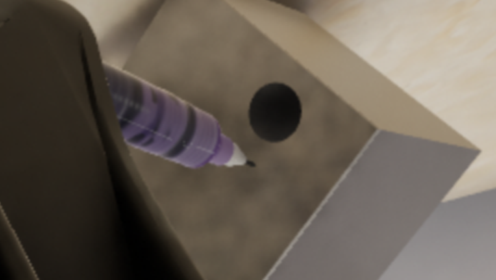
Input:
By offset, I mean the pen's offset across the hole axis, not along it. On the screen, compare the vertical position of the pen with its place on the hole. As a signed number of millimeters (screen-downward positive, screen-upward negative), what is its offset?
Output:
+9.7 mm
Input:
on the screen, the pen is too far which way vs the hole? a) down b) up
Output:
a
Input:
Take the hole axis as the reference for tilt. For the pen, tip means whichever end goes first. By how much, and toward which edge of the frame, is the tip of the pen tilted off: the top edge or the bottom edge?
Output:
11° toward the bottom edge
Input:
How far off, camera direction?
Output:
1.0 mm too far from the camera.
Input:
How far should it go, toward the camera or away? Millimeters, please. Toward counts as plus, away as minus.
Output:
+1.0 mm
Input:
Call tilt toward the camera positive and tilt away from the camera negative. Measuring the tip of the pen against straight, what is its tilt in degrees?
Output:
+8°
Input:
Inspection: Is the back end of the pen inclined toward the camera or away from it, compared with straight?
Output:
The back end is inclined 8° away from the camera.
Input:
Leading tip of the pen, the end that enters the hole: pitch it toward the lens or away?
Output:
Away
